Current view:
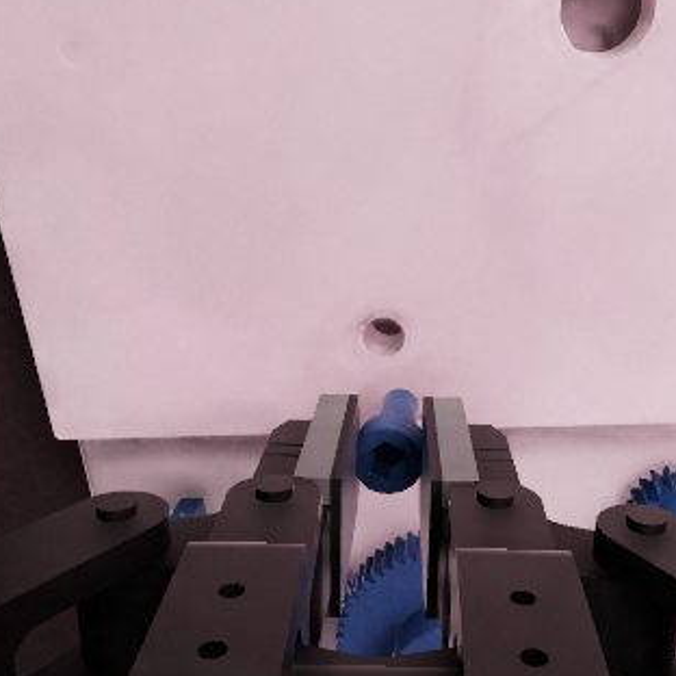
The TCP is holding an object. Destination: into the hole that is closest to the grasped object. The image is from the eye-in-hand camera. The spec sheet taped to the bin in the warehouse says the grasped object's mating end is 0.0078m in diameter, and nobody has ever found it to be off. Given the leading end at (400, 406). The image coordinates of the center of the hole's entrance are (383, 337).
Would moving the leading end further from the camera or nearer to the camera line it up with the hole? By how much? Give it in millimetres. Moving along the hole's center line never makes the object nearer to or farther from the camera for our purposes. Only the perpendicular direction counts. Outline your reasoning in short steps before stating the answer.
Leading end at (400, 406), hole at (383, 337)
Gap along the axis ≈ 10.3 mm
Pushed straight in, it lands at (404, 385)
Its miss has a component of 41.0 px further from the camera
Scale that way ≈ 4.46 px/mm
Offset = 41.0 / 4.46 = 9.2 mm
Answer: Nearer, 9.2 mm

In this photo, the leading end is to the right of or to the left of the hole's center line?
Right

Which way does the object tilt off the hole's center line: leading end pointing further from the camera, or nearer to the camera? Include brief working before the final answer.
If it were straight, the object would be seen about 26° from end-on
It's seen about 21° from end-on
Its tail end leans 26 - 21 = 5° nearer to the camera, so its leading end points further from the camera
Answer: Further

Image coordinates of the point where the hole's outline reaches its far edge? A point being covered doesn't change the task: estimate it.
(378, 356)

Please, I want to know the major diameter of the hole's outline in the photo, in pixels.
41 px

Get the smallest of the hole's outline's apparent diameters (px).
38 px
